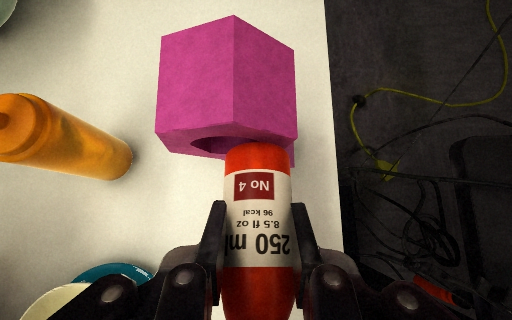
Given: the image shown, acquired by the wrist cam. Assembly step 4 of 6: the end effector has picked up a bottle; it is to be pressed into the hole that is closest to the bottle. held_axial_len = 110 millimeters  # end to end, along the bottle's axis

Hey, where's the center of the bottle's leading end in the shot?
(257, 153)
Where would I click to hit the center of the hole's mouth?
(227, 146)
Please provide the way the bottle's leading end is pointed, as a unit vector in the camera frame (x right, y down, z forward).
[-0.01, -0.92, 0.40]
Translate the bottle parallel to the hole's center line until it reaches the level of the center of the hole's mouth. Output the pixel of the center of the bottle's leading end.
(257, 146)
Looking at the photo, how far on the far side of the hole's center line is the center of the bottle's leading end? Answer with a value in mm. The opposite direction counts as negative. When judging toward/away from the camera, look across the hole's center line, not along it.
-1.0
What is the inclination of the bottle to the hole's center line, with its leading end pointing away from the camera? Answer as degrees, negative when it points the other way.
12.2
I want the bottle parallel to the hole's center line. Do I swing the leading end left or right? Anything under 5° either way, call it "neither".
neither
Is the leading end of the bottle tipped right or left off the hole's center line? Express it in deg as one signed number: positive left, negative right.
-0.9
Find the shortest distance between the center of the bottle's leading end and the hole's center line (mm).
15.5 mm
